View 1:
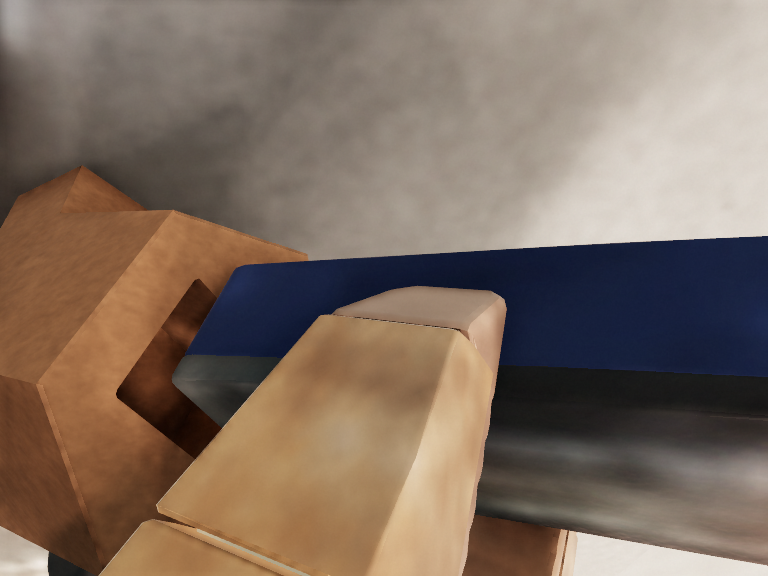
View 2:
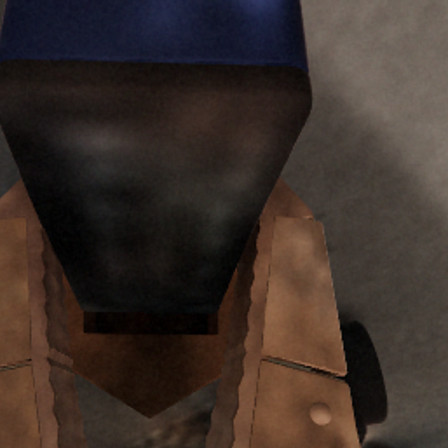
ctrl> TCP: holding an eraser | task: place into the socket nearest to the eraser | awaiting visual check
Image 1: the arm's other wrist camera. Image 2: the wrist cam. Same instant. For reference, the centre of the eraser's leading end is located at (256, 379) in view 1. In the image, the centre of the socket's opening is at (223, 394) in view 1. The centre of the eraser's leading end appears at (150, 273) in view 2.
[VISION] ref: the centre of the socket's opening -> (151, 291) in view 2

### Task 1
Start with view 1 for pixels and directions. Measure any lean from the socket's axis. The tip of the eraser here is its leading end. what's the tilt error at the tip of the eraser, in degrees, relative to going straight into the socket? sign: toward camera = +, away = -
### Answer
+3°

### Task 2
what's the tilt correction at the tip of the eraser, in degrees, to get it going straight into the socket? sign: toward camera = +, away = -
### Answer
-3°

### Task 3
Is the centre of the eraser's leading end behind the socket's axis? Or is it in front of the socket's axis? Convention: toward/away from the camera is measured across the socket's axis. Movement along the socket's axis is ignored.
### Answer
behind

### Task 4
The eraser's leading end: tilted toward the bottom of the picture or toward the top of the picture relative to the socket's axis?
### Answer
down

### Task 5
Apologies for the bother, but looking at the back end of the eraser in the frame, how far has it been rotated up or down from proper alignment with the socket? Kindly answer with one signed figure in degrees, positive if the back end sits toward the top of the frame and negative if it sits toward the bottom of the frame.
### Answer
+5°
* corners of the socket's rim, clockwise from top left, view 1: (197, 276), (304, 393), (247, 500), (113, 394)
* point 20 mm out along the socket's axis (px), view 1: (282, 406)
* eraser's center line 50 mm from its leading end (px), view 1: (439, 391)
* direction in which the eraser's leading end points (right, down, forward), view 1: [-0.86, 0.02, 0.51]
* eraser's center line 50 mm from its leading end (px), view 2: (151, 214)
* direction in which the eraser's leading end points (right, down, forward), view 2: [-0.02, 0.38, 0.92]
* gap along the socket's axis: 8.2 mm
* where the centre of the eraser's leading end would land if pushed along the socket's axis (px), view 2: (150, 278)
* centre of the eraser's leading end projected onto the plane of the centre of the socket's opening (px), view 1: (233, 375)

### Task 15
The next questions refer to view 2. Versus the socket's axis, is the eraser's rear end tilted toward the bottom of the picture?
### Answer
no
